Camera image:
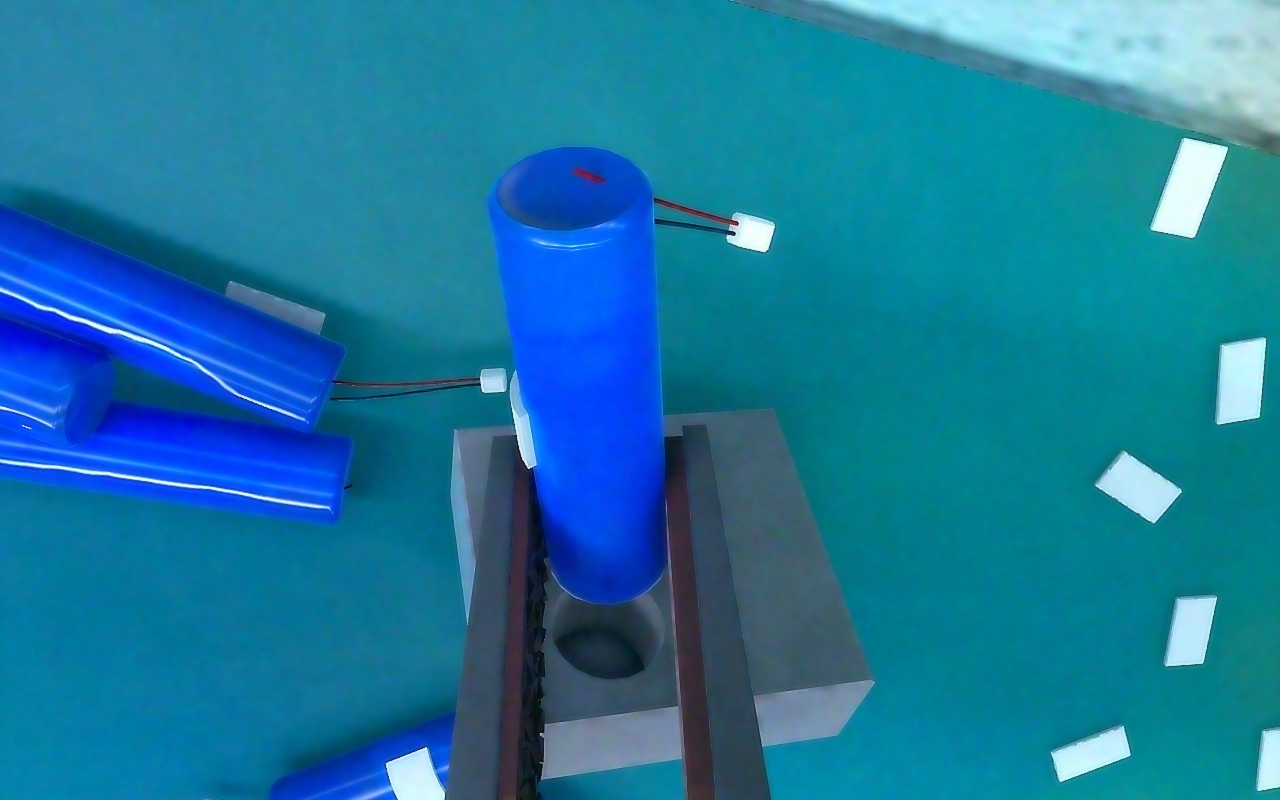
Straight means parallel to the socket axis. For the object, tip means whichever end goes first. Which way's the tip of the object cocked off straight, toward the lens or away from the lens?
Toward
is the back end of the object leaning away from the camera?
yes
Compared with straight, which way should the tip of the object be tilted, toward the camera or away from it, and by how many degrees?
Away from the camera, 2°
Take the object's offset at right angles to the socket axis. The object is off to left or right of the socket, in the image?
Left
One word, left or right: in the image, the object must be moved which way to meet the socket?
right
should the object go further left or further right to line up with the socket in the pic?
further right
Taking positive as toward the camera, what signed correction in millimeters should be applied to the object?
+1.0 mm
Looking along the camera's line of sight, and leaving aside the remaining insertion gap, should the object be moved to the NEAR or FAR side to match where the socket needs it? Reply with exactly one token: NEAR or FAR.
NEAR
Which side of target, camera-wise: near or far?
Far.
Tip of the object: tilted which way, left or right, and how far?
12° to the right
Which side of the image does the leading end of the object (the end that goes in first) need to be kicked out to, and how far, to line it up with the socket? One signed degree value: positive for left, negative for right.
12°
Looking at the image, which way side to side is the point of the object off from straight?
Right
